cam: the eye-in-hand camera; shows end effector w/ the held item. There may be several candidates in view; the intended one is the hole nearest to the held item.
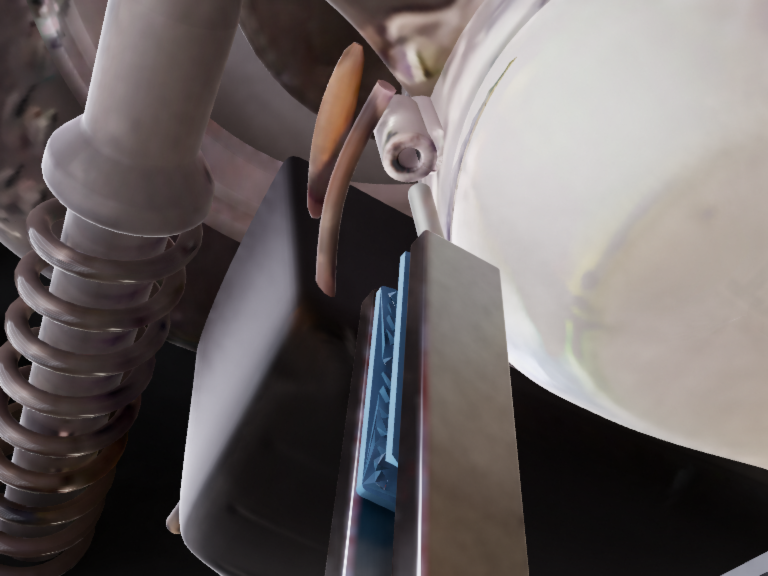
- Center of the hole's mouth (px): (410, 159)
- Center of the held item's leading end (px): (419, 190)
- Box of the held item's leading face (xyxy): [407, 181, 430, 200]
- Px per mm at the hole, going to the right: 3.8
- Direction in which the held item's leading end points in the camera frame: [-0.14, -0.71, 0.69]
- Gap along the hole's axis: 16.0 mm
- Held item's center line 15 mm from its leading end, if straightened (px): (429, 224)
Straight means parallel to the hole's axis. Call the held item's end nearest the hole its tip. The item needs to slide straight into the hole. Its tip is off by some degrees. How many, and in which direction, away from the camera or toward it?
7.2 degrees, toward the camera.
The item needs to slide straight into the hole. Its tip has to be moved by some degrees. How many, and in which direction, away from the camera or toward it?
7.2 degrees, away from the camera.
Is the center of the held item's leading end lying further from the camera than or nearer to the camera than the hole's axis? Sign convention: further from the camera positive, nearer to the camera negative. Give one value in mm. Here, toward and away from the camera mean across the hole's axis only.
+0.1
